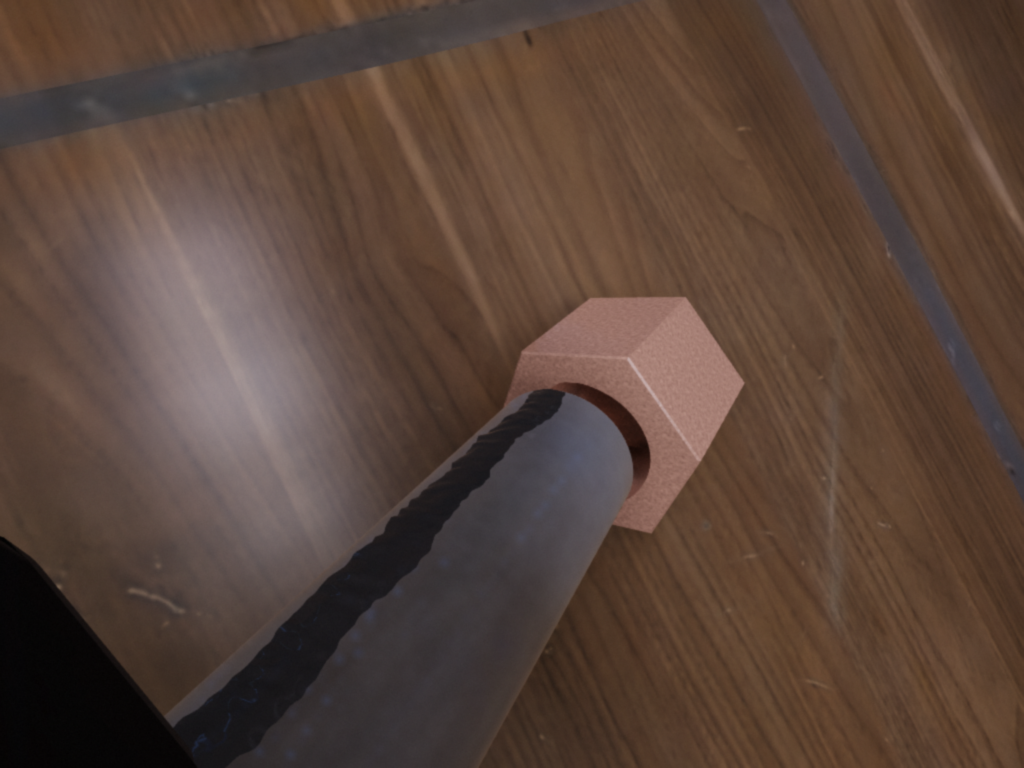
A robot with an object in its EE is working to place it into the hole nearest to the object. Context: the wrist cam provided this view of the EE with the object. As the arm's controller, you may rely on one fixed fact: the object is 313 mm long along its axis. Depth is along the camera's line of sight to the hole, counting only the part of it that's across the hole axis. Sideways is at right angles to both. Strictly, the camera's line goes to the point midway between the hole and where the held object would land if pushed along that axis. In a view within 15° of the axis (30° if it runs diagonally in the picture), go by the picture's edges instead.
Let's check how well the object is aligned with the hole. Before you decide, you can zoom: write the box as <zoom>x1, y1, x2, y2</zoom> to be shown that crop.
<zoom>170, 198, 740, 768</zoom>
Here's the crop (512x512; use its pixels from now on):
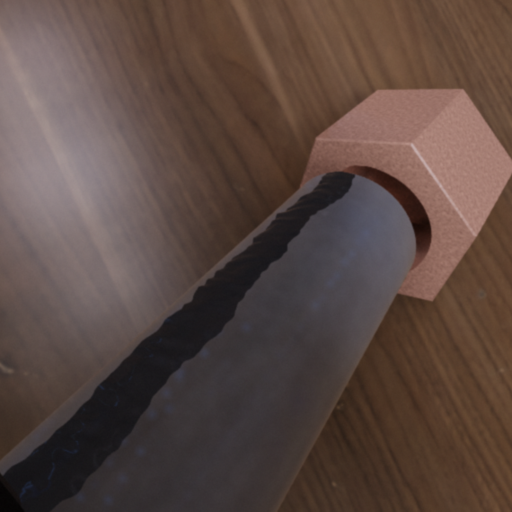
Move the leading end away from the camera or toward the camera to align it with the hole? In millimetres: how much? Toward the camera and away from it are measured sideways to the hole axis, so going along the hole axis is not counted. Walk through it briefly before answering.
Leading end at [351, 233], hole at [374, 221]
Gap along the axis ≈ 27.8 mm
Pushed straight in, it lands at [387, 193]
Its miss has a component of 29.5 px toward the camera
Scale that way ≈ 1.95 px/mm
Offset = 29.5 / 1.95 = 15.1 mm
So: Away, 15.1 mm
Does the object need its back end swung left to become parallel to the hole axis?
Yes
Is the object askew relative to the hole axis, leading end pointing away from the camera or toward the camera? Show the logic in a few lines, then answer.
If it were straight, the object would be seen about 46° from end-on
It's seen about 39° from end-on
Its back end leans 46 - 39 = 7° toward the camera, so its leading end points away from the camera
So: Away
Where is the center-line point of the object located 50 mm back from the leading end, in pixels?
[276, 328]
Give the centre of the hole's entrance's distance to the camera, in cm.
20.8 cm
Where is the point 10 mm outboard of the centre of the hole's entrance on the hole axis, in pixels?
[362, 235]
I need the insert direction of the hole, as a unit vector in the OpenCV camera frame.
[0.54, -0.44, 0.72]
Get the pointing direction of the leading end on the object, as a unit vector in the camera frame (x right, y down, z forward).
[0.46, -0.39, 0.80]
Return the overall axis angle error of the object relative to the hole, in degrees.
7°
